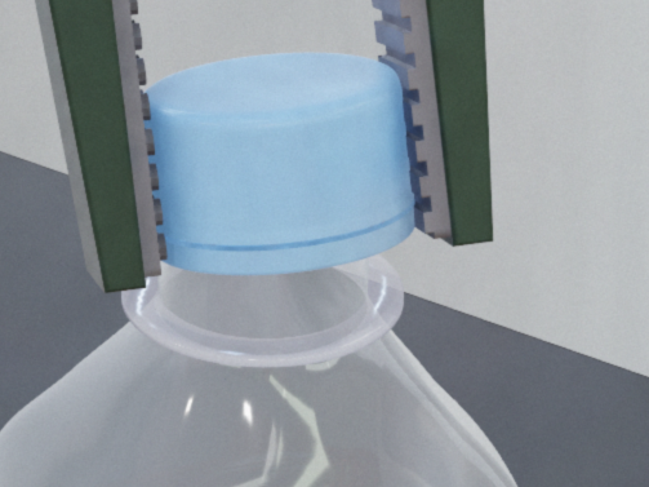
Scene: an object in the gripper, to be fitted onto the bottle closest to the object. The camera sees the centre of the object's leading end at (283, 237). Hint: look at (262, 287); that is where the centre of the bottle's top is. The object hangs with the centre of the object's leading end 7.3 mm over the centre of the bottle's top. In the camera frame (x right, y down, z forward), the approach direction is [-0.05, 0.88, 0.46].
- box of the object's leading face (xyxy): [150, 199, 416, 276]
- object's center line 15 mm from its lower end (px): (271, 114)
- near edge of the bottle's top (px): (261, 357)
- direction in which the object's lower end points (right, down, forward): [0.07, 0.96, 0.28]
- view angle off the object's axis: 74.0°
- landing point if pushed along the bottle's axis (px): (282, 291)
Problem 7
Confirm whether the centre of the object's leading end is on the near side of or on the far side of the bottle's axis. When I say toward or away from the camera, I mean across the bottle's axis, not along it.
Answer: near side
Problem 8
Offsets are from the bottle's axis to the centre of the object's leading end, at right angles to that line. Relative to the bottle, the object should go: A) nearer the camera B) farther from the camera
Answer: B
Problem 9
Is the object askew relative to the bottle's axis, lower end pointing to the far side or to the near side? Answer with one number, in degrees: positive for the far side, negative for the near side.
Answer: -11.9
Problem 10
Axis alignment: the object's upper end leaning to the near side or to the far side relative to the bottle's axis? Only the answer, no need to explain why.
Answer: far side
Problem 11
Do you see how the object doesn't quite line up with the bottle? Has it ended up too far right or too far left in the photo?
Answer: It's ended up too far right.
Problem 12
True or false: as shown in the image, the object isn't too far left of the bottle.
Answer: True
